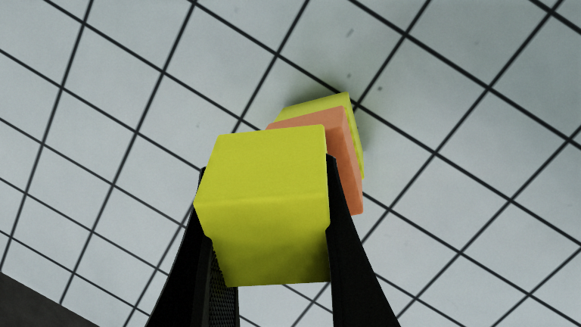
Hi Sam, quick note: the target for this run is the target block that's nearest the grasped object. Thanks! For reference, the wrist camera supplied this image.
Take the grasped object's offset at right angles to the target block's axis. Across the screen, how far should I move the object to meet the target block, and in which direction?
10.8 mm to the right

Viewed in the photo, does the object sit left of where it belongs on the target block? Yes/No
Yes

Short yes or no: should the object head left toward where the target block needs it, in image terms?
No

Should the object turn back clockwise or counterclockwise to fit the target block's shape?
counterclockwise

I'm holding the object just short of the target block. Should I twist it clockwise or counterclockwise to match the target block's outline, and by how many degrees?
Counterclockwise, 9.5 degrees.

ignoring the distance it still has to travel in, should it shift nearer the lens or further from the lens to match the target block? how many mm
further from the lens, 3.0 mm

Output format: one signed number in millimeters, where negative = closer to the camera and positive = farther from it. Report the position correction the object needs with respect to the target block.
3.0

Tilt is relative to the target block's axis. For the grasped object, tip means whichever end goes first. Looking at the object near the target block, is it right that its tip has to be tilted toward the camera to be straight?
No

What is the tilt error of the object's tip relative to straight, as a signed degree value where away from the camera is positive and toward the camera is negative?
-12.1°

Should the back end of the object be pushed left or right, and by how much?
Left, 9.4°

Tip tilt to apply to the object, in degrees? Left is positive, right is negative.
-9.4°
